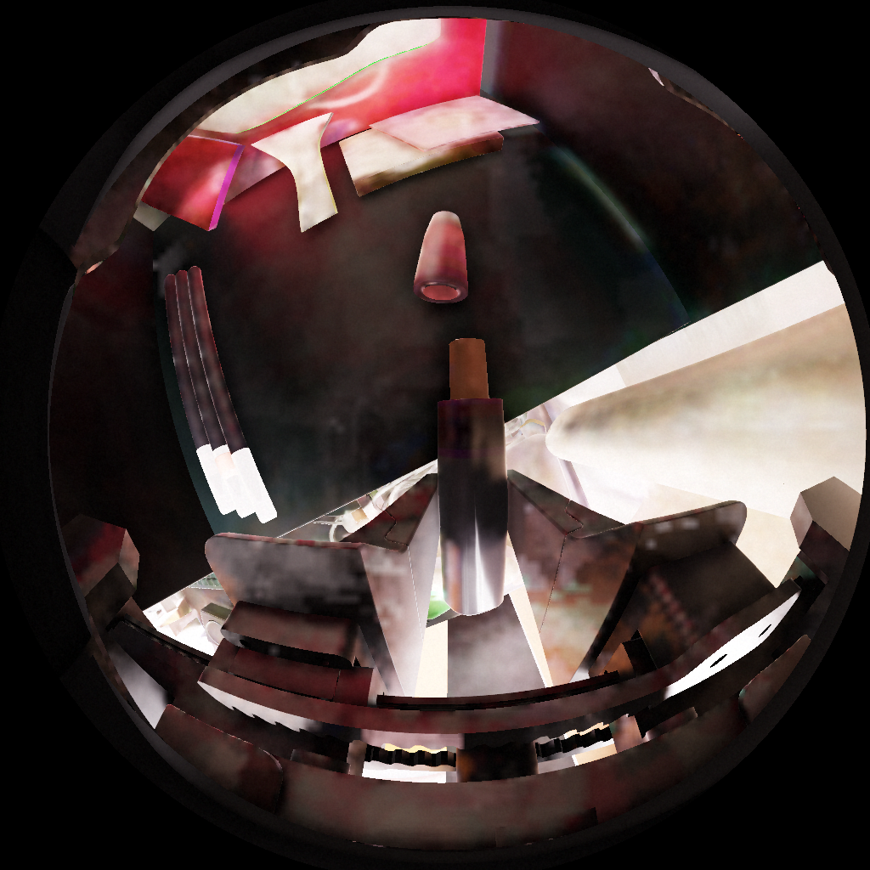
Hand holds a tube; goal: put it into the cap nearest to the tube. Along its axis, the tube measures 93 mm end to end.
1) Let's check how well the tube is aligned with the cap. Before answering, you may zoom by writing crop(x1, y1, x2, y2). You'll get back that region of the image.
crop(320, 250, 550, 480)
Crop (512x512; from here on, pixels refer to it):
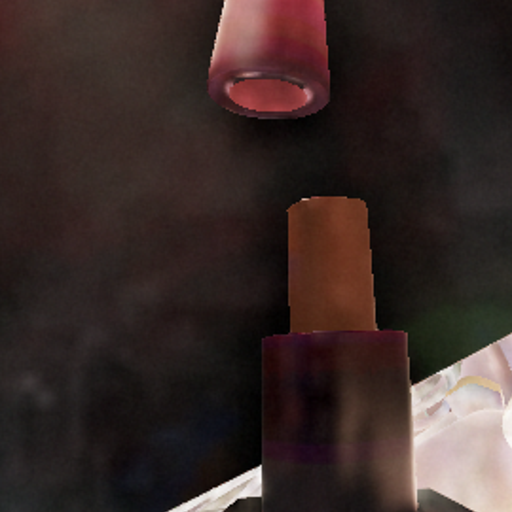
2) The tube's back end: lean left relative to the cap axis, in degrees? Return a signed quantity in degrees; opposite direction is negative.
-6.7
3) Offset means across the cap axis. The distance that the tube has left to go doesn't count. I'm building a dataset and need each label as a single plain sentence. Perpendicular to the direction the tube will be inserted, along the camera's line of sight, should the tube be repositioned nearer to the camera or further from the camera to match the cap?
It should be repositioned further from the camera.
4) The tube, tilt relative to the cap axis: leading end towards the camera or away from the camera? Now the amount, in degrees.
Towards, 5.0°
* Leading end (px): [326, 204]
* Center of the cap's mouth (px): [268, 95]
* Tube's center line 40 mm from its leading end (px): [339, 475]
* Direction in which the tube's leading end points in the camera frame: [-0.05, -1.00, -0.07]
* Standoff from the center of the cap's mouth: 18 mm
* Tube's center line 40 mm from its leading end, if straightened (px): [308, 478]
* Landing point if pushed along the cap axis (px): [332, 96]
